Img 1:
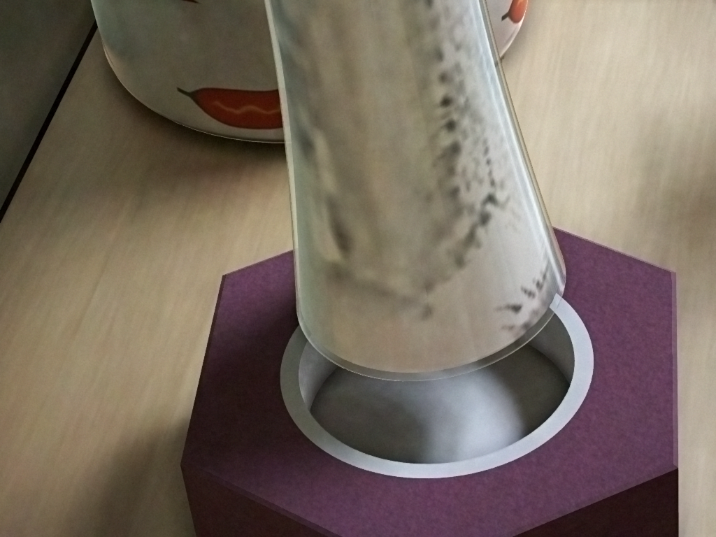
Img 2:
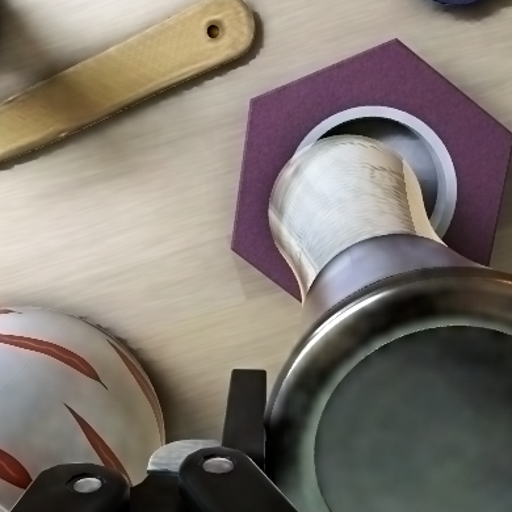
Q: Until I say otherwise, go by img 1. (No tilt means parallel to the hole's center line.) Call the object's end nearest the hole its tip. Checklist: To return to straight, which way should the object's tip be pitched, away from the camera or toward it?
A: The tip should be pitched 1.6° away from the camera.
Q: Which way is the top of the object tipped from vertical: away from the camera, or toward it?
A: away
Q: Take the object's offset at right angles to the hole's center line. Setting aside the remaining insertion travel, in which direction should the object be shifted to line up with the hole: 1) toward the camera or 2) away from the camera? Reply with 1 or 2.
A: 1
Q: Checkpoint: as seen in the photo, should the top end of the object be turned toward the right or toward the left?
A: right
